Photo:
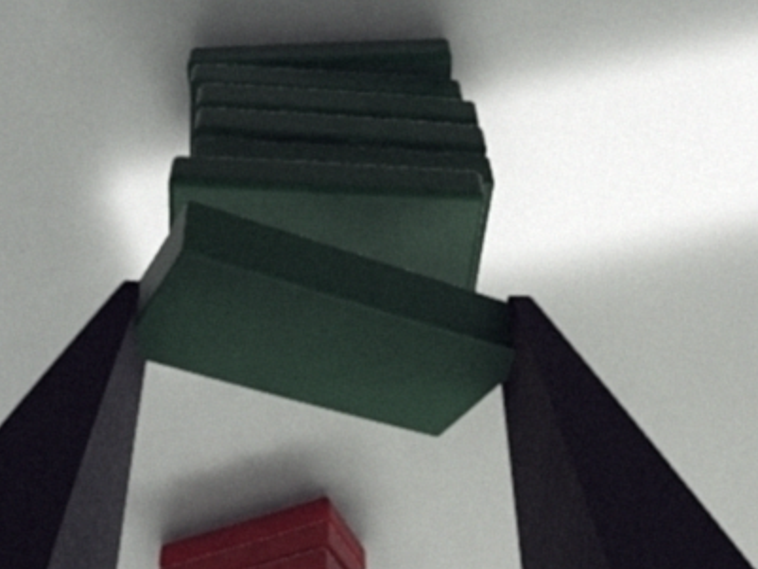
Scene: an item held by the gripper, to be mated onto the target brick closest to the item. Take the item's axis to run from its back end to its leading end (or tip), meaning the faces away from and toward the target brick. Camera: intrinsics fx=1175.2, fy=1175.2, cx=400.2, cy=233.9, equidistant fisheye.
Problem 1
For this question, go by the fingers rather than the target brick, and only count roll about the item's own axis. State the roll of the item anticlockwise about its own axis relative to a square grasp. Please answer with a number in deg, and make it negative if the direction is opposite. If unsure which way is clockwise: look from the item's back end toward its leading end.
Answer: -23.9
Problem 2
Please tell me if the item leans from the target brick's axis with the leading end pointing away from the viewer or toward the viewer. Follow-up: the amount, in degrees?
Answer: 16.0° toward
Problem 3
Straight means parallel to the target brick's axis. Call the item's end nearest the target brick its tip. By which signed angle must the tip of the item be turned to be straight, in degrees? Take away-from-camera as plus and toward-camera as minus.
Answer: +16.0°
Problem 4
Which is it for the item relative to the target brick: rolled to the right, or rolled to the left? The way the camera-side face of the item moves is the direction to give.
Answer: right
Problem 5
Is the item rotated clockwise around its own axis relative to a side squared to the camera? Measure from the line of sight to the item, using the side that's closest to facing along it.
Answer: yes
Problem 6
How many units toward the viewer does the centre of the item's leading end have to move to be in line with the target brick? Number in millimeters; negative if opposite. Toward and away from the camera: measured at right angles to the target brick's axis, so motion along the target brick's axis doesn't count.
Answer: -9.2
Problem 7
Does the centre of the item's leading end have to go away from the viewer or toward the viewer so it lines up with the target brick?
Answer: away
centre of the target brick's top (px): (322, 253)
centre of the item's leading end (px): (325, 305)
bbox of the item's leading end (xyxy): [123, 196, 529, 392]
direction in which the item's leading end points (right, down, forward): [-0.03, -0.78, 0.63]
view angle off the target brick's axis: 35.8°
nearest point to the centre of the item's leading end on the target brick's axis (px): (322, 366)
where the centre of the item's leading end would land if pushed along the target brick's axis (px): (325, 197)
